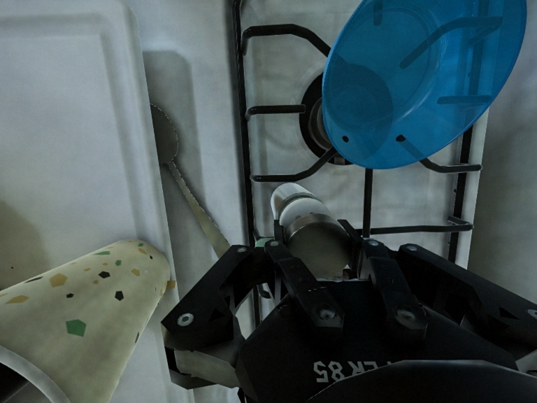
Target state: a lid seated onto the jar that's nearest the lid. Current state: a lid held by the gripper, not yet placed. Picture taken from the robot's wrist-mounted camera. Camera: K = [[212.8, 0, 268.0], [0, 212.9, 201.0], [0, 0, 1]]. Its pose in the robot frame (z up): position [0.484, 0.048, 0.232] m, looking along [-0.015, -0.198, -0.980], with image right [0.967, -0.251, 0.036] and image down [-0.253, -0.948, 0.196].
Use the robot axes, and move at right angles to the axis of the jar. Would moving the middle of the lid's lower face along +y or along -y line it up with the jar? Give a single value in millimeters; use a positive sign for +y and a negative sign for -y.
10.3

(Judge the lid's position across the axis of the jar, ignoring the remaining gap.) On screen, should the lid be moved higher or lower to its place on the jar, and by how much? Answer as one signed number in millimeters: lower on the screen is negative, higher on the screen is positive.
+9.5 mm

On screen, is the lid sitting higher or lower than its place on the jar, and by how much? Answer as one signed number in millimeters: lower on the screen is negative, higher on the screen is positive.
-9.5 mm

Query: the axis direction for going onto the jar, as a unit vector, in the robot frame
[0.00, 0.00, -1.00]

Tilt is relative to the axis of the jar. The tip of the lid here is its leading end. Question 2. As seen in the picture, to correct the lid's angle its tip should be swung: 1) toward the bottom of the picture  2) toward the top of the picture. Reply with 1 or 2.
1

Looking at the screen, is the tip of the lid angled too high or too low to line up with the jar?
Too high

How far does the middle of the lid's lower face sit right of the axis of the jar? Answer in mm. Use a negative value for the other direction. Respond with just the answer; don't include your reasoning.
4.0

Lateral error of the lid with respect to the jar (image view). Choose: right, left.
Right

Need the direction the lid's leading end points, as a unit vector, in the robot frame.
[0.06, 0.11, -0.99]
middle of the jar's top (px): (307, 226)
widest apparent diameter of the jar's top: 55 px
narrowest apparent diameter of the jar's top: 51 px
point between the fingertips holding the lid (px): (308, 229)
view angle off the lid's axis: 31.6°
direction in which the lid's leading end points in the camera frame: [-0.01, -0.32, 0.95]
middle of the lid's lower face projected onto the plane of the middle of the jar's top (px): (311, 238)
